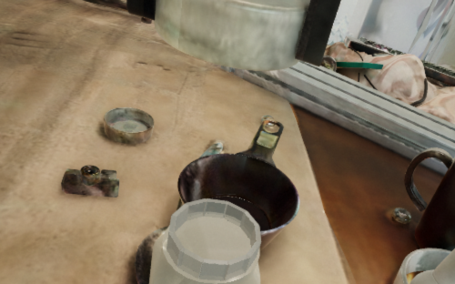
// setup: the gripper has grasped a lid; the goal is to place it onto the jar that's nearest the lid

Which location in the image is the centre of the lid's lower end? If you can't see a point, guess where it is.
[230, 41]
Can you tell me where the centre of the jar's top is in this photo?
[216, 228]
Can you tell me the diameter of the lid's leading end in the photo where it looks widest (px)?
149 px
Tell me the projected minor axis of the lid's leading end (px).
48 px
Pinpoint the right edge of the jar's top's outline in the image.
[261, 237]
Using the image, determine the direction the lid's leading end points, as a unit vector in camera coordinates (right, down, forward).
[-0.23, 0.77, 0.59]
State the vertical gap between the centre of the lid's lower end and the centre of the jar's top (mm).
69 mm
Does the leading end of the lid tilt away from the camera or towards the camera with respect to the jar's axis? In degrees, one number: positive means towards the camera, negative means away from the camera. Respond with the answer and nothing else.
-1
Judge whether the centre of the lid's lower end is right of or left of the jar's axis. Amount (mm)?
Left, 8 mm
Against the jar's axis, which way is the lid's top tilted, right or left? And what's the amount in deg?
Left, 1 degree
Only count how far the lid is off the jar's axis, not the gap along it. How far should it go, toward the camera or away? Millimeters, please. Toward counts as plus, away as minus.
+3 mm
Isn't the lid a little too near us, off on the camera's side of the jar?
No
